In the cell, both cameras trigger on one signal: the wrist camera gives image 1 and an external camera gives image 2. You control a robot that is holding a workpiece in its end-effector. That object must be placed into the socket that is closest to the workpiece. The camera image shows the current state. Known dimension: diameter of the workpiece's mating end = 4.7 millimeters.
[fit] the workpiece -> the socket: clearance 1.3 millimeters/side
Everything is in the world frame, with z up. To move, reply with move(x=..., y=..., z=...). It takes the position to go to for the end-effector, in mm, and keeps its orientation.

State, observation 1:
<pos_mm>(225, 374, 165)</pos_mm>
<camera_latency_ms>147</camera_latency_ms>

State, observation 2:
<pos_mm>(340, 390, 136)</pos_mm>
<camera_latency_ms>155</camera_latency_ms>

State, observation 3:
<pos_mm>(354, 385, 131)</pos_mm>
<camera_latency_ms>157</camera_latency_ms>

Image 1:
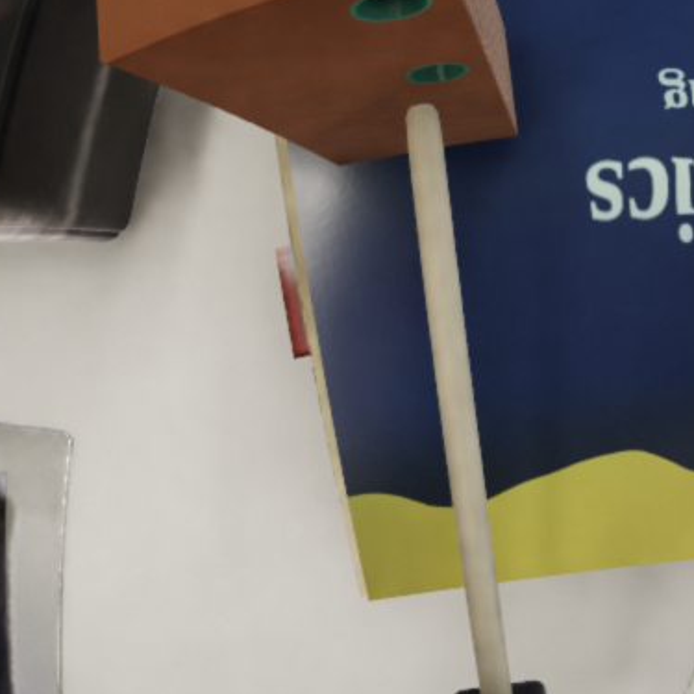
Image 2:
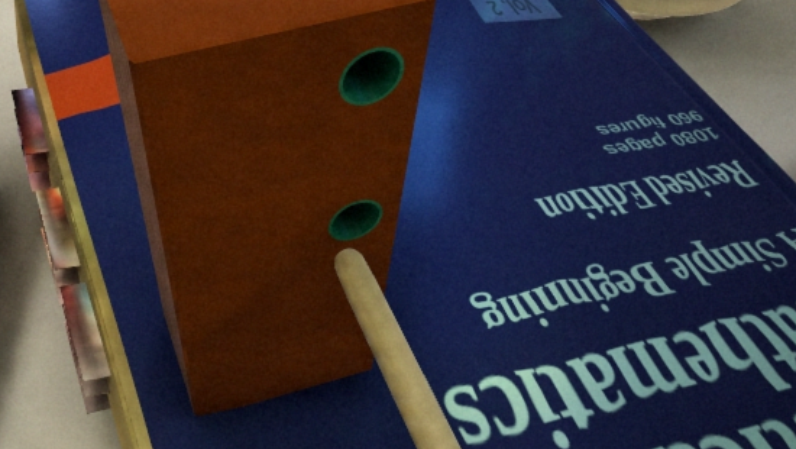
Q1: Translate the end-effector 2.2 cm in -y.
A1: move(x=354, y=363, z=131)

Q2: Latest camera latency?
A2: 157 ms

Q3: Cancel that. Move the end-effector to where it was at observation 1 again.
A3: move(x=225, y=374, z=165)
